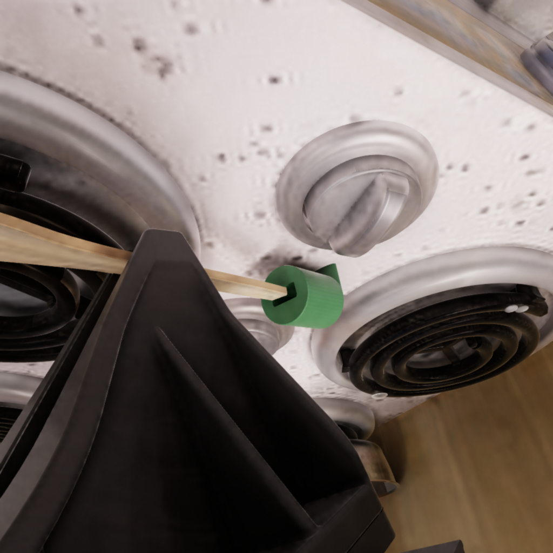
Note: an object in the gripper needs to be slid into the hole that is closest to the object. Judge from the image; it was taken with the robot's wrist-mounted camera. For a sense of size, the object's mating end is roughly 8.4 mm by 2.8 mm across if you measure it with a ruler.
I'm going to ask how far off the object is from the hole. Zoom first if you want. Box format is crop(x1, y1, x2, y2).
crop(220, 240, 320, 340)
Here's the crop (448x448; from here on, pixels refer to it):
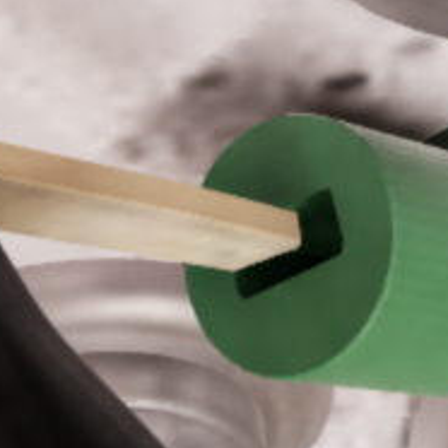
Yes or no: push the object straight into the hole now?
No. Turn the object 5 degrees counterclockwise, as seen from its tail end. Then push it straight in.
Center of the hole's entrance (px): (284, 244)
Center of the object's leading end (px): (263, 242)
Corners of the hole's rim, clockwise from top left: (224, 238), (329, 185), (346, 251), (239, 302)
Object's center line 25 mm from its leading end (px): (41, 197)
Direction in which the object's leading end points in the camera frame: [0.62, 0.16, 0.77]
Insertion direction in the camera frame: [0.63, 0.15, 0.76]
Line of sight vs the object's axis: 39 degrees
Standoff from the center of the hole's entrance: 2.9 mm
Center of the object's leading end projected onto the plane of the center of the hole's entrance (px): (285, 247)
